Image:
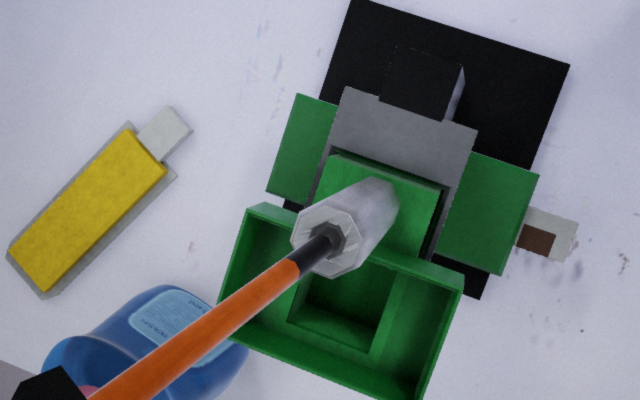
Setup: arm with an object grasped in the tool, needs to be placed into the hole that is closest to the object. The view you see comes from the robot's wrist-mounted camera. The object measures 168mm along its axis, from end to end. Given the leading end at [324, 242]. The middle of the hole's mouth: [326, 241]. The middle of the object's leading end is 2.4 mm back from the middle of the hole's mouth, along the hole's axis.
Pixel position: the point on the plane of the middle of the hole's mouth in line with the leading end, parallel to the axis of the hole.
[326, 241]
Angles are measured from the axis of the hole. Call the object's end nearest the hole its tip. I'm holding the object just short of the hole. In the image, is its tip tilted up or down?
Up
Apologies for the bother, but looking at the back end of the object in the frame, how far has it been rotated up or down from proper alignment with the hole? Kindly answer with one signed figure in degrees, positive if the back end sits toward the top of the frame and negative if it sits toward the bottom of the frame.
-8°
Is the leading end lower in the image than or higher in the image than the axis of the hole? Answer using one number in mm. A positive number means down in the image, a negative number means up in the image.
0
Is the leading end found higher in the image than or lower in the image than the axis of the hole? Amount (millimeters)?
0 mm
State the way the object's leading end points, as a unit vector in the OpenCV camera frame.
[0.38, -0.23, 0.90]
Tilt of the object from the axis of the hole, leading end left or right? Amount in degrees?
11 deg right
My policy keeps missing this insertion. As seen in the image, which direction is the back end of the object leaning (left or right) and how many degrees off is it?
Left, 11 degrees
